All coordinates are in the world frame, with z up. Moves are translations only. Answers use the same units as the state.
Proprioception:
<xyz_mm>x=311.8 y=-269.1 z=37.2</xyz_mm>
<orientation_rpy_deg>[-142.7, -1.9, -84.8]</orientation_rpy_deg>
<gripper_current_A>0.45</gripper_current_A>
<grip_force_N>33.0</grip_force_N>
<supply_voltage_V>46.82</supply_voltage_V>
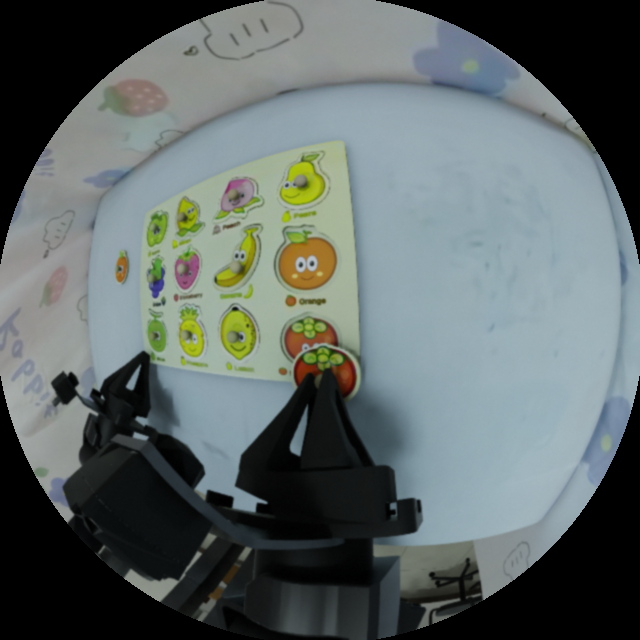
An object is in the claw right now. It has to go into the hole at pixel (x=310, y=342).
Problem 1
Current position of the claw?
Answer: x=311.8 y=-269.1 z=37.2
